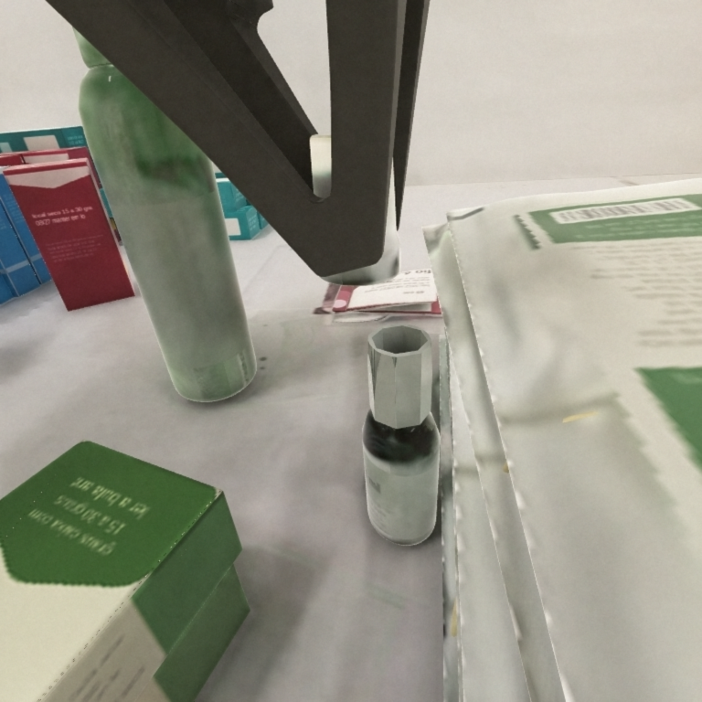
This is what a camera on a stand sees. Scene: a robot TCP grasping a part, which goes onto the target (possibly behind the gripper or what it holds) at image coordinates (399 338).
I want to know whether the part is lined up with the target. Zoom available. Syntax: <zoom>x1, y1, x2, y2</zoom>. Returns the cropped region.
<zoom>260, 170, 480, 390</zoom>
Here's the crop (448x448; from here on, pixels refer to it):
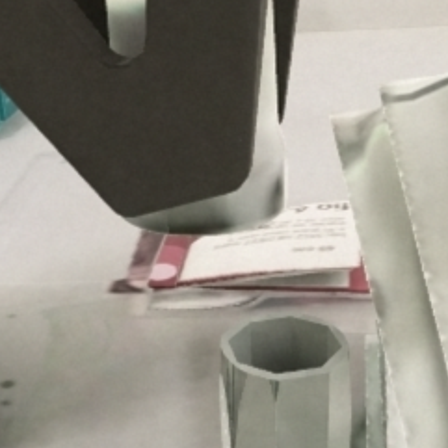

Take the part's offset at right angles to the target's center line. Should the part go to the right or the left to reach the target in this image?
The right

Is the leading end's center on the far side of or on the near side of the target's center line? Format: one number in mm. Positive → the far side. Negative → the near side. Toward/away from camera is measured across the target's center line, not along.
1.0

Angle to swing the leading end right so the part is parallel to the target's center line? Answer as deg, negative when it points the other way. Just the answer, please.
0

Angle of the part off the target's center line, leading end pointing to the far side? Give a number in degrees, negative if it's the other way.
-2

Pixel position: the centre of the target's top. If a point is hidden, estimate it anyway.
(283, 342)

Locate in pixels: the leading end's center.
(200, 206)

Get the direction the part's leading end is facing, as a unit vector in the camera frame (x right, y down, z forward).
[0.06, 0.87, 0.49]

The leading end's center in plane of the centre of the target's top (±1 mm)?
No

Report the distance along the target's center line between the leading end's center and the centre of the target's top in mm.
18.6 mm

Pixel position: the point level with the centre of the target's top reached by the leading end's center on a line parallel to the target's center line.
(209, 342)
